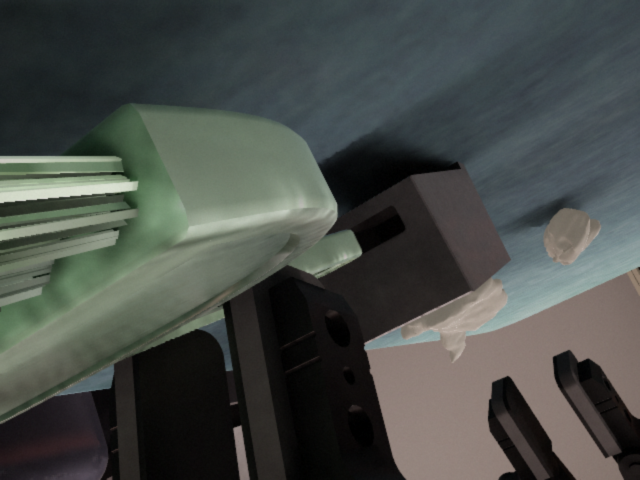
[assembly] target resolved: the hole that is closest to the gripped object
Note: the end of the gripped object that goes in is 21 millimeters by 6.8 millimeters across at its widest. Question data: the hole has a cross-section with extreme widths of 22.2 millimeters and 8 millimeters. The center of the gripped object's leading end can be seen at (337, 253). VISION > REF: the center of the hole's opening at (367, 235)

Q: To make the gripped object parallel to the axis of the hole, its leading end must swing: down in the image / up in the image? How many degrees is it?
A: 0°
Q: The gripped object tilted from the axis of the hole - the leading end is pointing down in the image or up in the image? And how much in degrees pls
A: 0°
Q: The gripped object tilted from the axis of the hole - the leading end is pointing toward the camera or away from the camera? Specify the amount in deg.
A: Toward, 3°
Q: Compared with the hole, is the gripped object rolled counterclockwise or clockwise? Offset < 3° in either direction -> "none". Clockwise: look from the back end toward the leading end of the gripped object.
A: none
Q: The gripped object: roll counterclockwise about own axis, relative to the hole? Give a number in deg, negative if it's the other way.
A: -1
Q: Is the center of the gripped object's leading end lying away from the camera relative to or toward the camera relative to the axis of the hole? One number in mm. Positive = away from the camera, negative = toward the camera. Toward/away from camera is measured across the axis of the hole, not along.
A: -1
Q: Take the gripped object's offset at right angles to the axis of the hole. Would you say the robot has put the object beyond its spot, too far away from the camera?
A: No
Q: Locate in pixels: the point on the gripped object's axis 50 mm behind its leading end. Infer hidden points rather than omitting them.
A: (222, 294)
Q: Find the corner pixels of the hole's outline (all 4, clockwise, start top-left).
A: (329, 240), (393, 204), (406, 229), (342, 265)
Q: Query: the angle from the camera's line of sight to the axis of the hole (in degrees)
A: 21°
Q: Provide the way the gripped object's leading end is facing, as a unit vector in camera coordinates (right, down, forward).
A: [0.46, -0.14, 0.88]
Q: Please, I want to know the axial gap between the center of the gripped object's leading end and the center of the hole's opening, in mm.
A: 26 mm
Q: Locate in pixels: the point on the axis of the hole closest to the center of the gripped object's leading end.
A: (330, 247)
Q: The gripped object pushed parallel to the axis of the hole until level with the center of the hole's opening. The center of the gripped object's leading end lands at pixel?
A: (373, 240)
